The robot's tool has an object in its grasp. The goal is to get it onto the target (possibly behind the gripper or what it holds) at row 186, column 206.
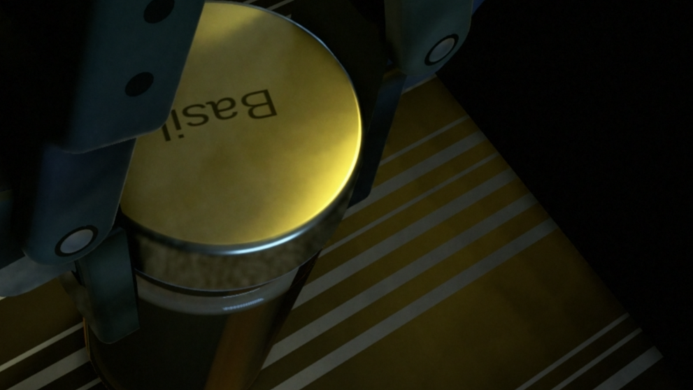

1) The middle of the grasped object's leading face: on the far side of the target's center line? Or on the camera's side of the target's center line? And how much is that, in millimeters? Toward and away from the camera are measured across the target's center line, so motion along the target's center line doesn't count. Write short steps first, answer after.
Lower end at (214, 164), target at (206, 186)
Gap along the axis ≈ 8.6 mm
Pushed straight on, it lands at (209, 189)
Its miss has a component of 2.3 px towards the camera
Scale that way ≈ 5.28 px/mm
Offset = 2.3 / 5.28 = 0.4 mm
Final answer: camera's side, 0.4 mm
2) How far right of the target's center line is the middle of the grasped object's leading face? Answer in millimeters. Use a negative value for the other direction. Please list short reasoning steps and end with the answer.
Lower end at (214, 164), target at (206, 186)
Gap along the axis ≈ 8.6 mm
Pushed straight on, it lands at (209, 189)
Its miss has a component of 3.0 px right
Scale that way ≈ 6.01 px/mm
Offset = 3.0 / 6.01 = 0.5 mm
Final answer: 0.5
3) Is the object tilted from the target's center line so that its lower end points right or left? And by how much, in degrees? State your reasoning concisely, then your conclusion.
Lower end at (214, 164)
10 mm back along its center line: (216, 129)
If it were straight, that would be at (220, 130)
The difference has a component of 4.8 px left
At about 6.76 px/mm, that's 4.8 / 6.76 = 0.7 mm
Its top leans asin(0.7 / 10) = 4° that way, so its lower end points right
Final answer: right, 4°
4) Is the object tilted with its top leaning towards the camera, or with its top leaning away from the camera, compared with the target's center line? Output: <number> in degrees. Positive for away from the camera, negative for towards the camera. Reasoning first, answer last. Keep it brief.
If it were straight, the object would be seen about 30° from end-on
It's seen about 31° from end-on
Its top leans 31 - 30 = 1° away from the camera, so its lower end points towards the camera
Final answer: 1
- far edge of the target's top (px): (227, 82)
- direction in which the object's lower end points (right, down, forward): [-0.08, 0.43, 0.90]
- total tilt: 4°
